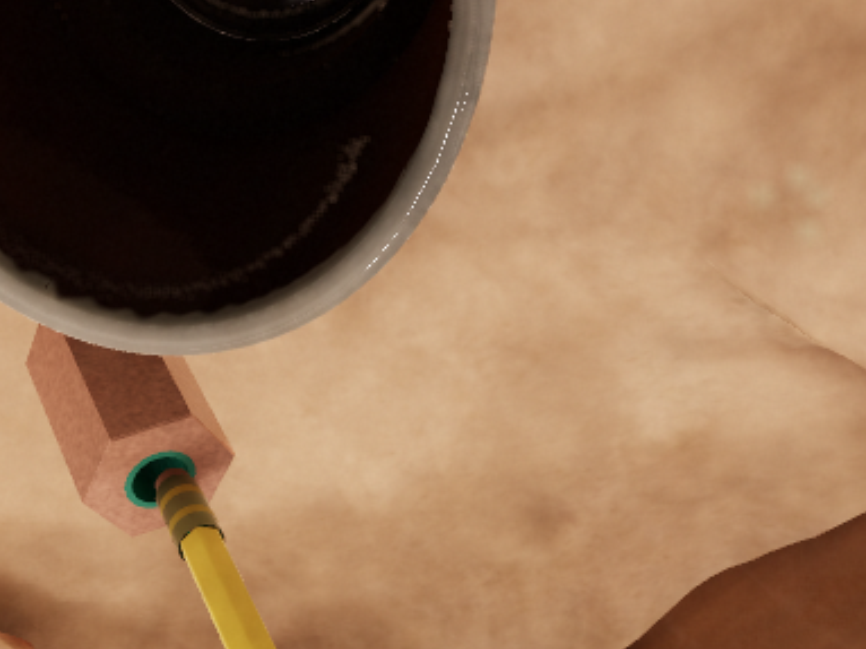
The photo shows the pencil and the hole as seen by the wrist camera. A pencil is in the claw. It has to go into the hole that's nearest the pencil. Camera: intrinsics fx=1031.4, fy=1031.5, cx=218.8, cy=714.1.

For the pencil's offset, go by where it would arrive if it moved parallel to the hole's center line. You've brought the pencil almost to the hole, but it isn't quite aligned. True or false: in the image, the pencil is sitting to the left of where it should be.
False
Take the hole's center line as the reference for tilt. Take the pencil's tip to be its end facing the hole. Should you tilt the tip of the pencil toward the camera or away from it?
toward
